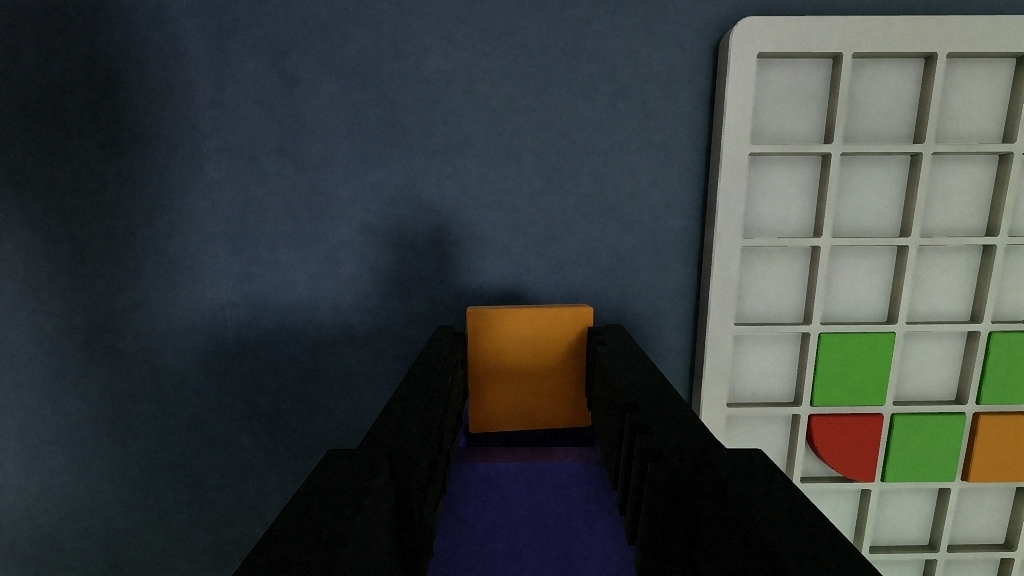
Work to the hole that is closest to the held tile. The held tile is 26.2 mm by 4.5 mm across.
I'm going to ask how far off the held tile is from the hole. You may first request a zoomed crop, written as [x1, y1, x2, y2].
[430, 220, 690, 480]
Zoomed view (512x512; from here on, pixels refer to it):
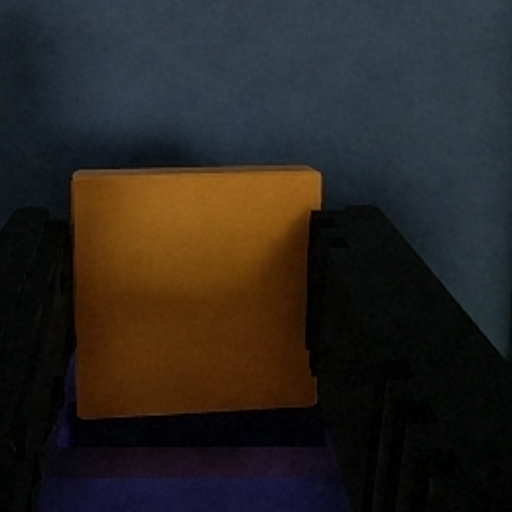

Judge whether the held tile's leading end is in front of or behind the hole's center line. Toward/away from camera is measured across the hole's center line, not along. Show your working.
Leading end at (196, 403), hole at (198, 422)
Gap along the axis ≈ 3.3 mm
Pushed straight in, it lands at (196, 431)
Its miss has a component of 8.9 px toward the viewer
Scale that way ≈ 4.98 px/mm
Offset = 8.9 / 4.98 = 1.8 mm
Answer: in front

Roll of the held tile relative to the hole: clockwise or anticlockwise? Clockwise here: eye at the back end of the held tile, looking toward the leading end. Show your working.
Across its leading end, its midline runs from (77, 410) to (311, 397)
Matched to the hole, that would run from (78, 404) to (314, 402)
So it's rolled about 5° anticlockwise
Answer: anticlockwise

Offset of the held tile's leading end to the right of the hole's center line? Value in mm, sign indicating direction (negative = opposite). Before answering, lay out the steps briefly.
Leading end at (196, 403), hole at (198, 422)
Gap along the axis ≈ 3.3 mm
Pushed straight in, it lands at (196, 431)
Its miss has a component of 2.1 px to the left
Scale that way ≈ 8.88 px/mm
Offset = 2.1 / 8.88 = 0.2 mm
Answer: -0.2

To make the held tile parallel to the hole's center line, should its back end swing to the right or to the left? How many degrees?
0°

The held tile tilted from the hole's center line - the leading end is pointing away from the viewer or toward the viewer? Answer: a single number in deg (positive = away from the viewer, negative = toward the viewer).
-1

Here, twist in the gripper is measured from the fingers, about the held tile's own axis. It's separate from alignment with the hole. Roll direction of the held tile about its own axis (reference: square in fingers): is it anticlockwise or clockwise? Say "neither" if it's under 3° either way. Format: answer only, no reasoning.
anticlockwise
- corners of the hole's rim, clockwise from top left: (68, 401), (324, 400), (345, 446), (55, 447)
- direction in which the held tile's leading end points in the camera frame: [0.01, 0.99, 0.12]
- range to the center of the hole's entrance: 8.3 cm
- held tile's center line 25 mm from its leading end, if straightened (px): (196, 182)
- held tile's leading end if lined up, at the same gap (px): (198, 395)
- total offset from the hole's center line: 1.8 mm
